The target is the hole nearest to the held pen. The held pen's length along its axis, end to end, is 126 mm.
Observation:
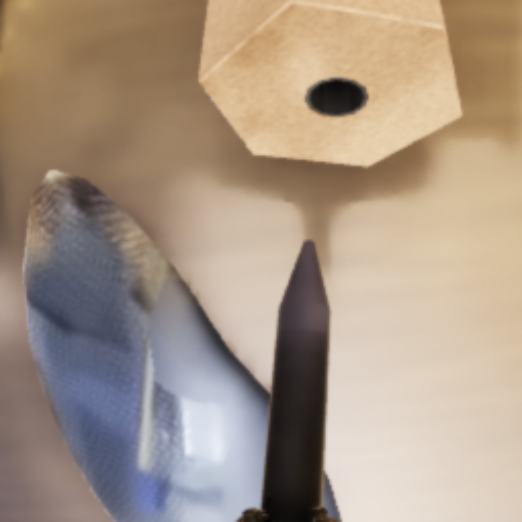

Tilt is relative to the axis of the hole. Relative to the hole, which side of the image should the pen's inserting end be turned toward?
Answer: Left

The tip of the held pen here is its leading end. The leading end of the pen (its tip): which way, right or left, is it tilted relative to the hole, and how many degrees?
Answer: Right, 4°

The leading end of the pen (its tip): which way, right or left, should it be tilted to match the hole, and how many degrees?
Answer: Left, 4°

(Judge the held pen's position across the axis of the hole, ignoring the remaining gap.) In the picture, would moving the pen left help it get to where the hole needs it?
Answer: No

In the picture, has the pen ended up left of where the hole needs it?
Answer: Yes

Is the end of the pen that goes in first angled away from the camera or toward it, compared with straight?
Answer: toward

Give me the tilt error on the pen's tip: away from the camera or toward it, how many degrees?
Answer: Toward the camera, 3°

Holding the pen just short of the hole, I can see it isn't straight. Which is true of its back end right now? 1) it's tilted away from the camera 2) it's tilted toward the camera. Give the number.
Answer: 1
